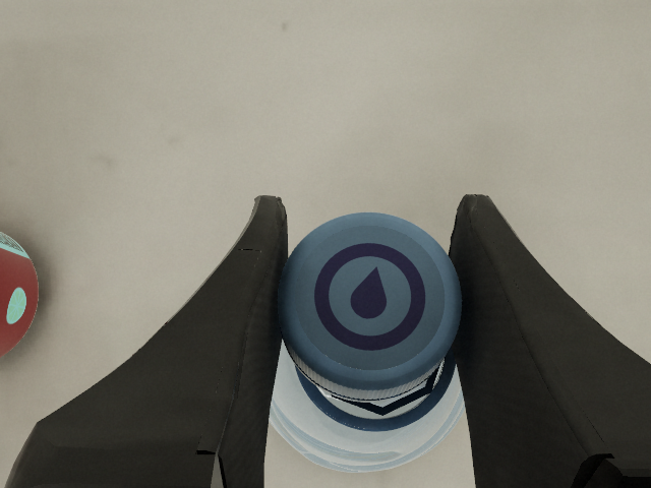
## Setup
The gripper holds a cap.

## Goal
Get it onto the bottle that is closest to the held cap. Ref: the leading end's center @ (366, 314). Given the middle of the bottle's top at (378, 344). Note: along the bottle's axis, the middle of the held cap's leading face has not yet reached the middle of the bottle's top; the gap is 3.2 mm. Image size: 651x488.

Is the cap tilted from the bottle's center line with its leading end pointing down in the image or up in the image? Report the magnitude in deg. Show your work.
Leading end at (366, 314)
10 mm back along its center line: (368, 300)
If it were straight, that would be at (368, 309)
The difference has a component of 9.2 px up in the image
At about 5.96 px/mm, that's 9.2 / 5.96 = 1.5 mm
Its tail end leans asin(1.5 / 10) = 9° that way, so its leading end points down in the image
So: Down, 9 deg
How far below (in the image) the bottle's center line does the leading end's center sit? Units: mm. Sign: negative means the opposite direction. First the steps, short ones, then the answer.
Leading end at (366, 314), bottle at (378, 344)
Gap along the axis ≈ 3.2 mm
Pushed straight on, it lands at (365, 316)
Its miss has a component of 28.2 px up in the image
Scale that way ≈ 5.44 px/mm
Offset = 28.2 / 5.44 = 5.2 mm
So: -5.2
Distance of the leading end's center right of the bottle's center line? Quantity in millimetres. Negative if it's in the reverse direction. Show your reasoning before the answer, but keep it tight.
Leading end at (366, 314), bottle at (378, 344)
Gap along the axis ≈ 3.2 mm
Pushed straight on, it lands at (365, 316)
Its miss has a component of 12.4 px left
Scale that way ≈ 5.42 px/mm
Offset = 12.4 / 5.42 = 2.3 mm
So: -2.3
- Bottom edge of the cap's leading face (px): (367, 402)
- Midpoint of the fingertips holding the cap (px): (366, 247)
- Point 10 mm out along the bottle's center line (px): (381, 341)
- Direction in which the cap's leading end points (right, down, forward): [0.01, 0.33, 0.94]
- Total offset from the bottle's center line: 5.7 mm
